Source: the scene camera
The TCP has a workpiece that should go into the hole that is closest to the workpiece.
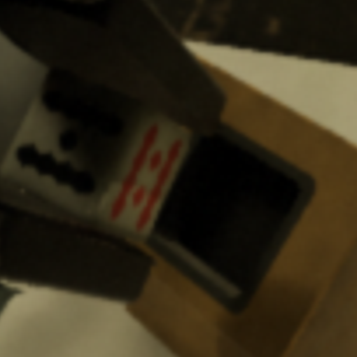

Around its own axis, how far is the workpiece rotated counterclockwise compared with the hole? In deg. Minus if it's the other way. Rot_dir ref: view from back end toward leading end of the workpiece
9

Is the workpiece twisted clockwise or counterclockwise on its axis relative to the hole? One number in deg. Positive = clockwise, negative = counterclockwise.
-9

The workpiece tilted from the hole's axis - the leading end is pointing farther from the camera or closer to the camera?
farther

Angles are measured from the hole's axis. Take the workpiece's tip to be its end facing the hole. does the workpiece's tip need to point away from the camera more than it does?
no

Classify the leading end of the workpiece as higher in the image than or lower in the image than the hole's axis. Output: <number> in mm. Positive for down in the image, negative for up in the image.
0.6

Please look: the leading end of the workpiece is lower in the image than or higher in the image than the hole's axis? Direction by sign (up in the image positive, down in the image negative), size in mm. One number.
-0.6
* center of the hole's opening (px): (221, 209)
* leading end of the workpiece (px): (123, 168)
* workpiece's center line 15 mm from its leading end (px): (71, 139)
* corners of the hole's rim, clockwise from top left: (207, 126), (304, 186), (235, 300), (145, 229)
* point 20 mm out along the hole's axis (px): (155, 178)
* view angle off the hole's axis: 29°
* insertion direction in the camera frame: [0.58, 0.39, 0.72]
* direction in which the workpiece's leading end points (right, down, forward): [0.48, 0.39, 0.78]
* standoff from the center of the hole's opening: 25.9 mm
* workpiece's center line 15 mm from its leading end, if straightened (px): (59, 139)
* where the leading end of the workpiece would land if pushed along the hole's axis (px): (211, 209)
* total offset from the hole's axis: 1.6 mm
